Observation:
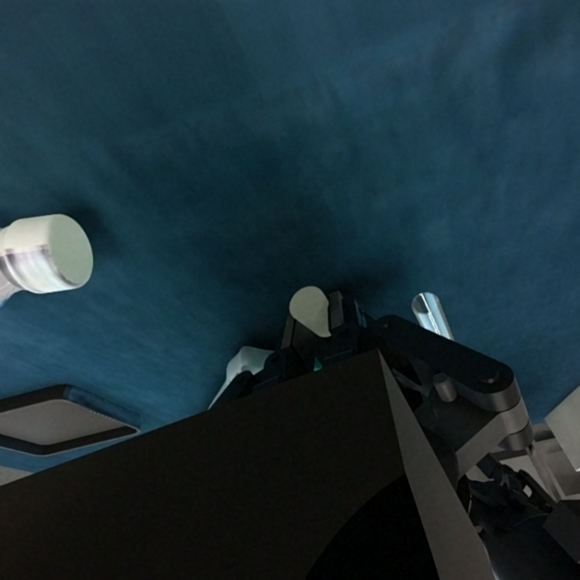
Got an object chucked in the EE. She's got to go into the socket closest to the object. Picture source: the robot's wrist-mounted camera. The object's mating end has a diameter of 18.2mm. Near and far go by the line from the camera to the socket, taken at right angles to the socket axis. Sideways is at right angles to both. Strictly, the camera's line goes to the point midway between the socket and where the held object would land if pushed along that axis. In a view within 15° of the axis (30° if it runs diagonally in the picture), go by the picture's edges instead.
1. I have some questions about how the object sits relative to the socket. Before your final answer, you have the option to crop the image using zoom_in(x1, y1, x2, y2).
zoom_in(290, 270, 400, 380)
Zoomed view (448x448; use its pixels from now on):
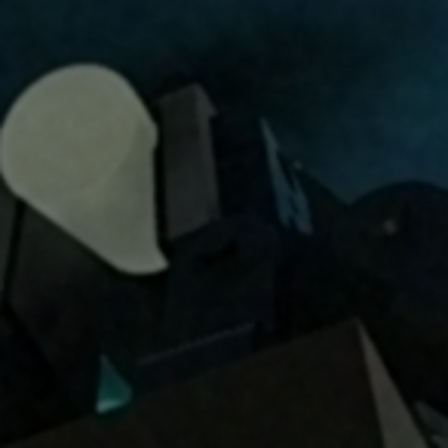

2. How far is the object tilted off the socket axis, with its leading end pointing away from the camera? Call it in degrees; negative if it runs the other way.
+4

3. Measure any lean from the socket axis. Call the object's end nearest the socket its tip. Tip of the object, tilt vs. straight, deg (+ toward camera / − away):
-4°
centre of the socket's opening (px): (202, 272)
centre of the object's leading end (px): (149, 222)
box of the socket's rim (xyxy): [137, 209, 269, 338]
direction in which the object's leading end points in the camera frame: [0.47, 0.50, 0.73]
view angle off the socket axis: 36°
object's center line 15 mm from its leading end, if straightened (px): (102, 169)
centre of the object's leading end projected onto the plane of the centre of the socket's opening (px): (197, 275)
